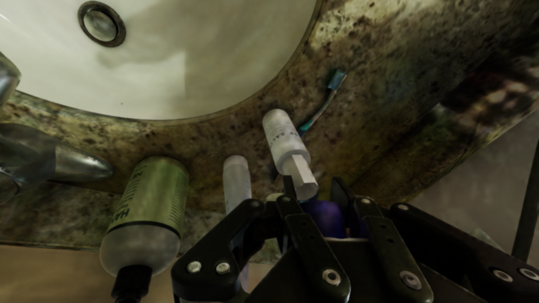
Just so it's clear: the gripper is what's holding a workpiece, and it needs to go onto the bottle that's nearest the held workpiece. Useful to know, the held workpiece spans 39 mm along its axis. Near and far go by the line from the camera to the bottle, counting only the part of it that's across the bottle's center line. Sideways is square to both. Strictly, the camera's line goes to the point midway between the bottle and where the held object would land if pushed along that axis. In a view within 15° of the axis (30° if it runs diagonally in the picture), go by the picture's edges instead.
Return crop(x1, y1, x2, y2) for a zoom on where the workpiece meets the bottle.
crop(260, 140, 370, 250)
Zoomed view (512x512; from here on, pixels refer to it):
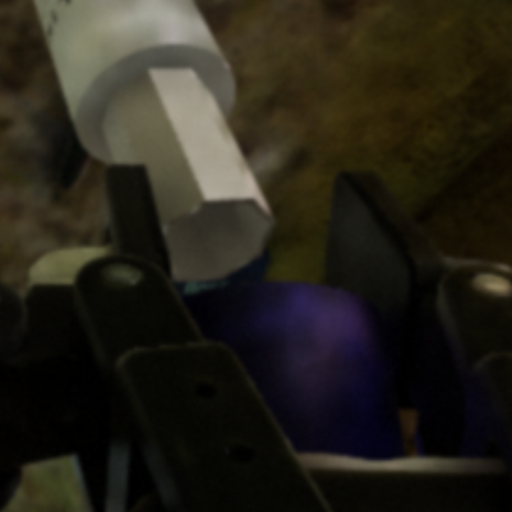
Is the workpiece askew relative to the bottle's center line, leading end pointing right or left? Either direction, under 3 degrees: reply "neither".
right
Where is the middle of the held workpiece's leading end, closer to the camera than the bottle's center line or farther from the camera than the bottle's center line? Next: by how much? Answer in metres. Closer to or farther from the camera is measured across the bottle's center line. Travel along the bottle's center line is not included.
closer, 0.012 m
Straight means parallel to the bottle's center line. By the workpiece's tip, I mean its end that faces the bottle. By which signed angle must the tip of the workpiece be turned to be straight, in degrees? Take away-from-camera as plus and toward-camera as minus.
+9°
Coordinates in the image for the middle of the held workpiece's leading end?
[261, 327]
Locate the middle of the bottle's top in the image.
[213, 241]
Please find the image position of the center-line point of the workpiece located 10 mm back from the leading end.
[268, 393]
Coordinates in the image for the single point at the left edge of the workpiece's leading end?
[148, 337]
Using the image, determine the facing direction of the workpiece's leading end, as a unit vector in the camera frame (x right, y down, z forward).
[0.03, -0.80, 0.60]
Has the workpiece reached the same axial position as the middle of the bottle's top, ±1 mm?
no
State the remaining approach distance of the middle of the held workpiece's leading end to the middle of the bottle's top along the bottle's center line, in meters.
0.027 m
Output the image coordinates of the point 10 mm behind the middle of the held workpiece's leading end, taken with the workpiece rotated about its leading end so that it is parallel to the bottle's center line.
[287, 385]
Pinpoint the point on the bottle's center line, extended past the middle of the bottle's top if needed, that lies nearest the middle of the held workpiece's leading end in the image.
[268, 369]
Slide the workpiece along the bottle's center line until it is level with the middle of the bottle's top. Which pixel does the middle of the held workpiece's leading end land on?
[205, 198]
